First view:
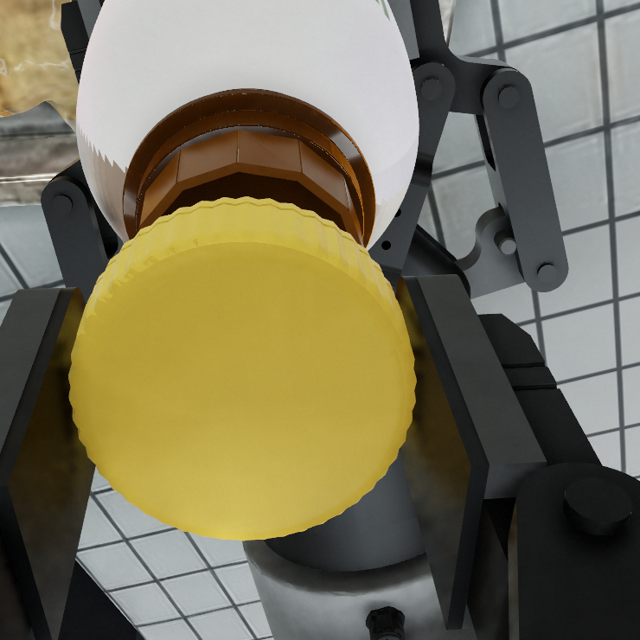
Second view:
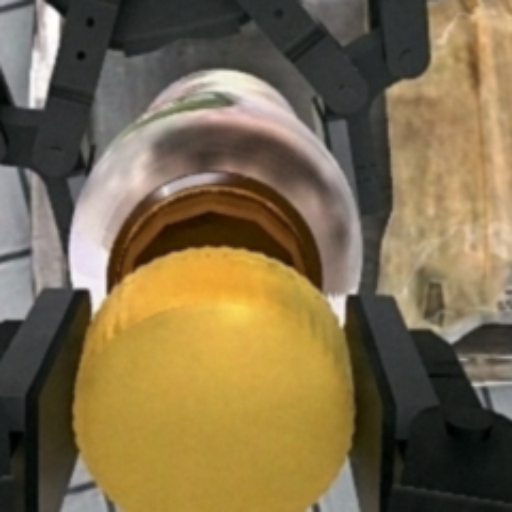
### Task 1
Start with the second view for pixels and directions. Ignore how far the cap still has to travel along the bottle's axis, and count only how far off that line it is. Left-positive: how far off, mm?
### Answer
-0.6 mm
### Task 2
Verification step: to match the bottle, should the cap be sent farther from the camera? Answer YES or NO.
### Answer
NO
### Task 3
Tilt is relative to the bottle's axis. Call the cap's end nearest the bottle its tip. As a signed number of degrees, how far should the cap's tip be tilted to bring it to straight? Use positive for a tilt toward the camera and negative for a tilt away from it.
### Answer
-16°
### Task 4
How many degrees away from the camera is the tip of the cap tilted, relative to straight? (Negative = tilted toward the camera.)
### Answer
-16°
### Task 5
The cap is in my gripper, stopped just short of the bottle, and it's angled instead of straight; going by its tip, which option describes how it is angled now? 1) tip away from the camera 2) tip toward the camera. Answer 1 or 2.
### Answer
2
